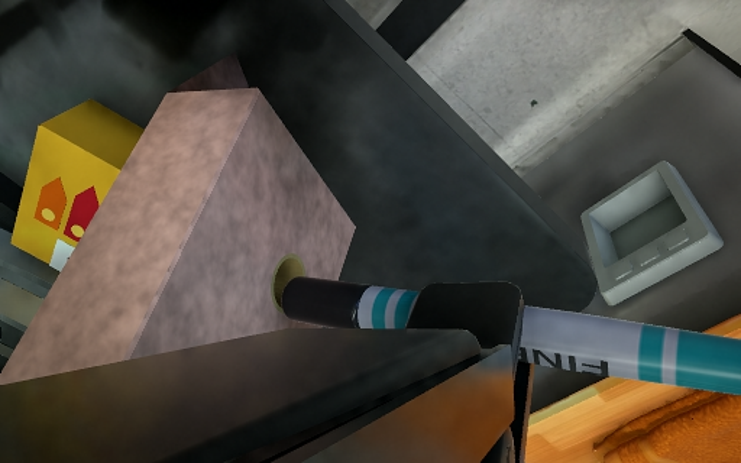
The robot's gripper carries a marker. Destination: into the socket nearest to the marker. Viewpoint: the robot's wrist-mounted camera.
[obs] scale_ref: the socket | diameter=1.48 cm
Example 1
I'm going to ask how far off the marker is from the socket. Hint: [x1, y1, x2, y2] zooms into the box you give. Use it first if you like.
[190, 180, 450, 440]
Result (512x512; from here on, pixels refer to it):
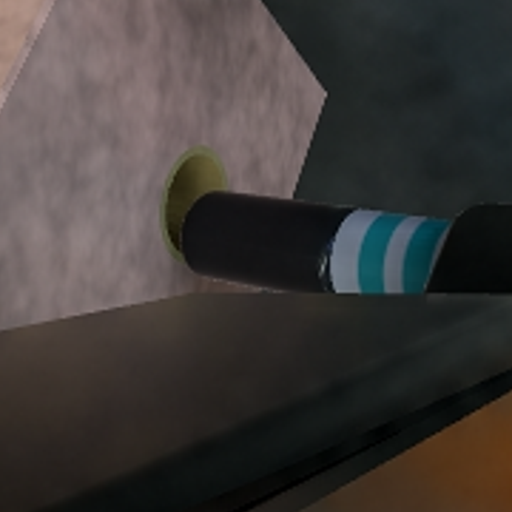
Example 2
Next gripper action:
Tilt the marker's tail end 9° away from the camera, pivoting on its leading end. Move the marker 3.8 mm up in the image and 4.2 mm away from the camera. Then guide it straight in.
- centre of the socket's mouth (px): (195, 204)
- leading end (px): (205, 232)
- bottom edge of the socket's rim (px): (187, 255)
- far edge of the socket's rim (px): (222, 208)
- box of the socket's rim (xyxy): [165, 154, 223, 254]
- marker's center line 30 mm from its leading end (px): (384, 260)
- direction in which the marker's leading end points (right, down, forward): [-0.83, -0.04, 0.56]
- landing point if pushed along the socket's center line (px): (175, 228)
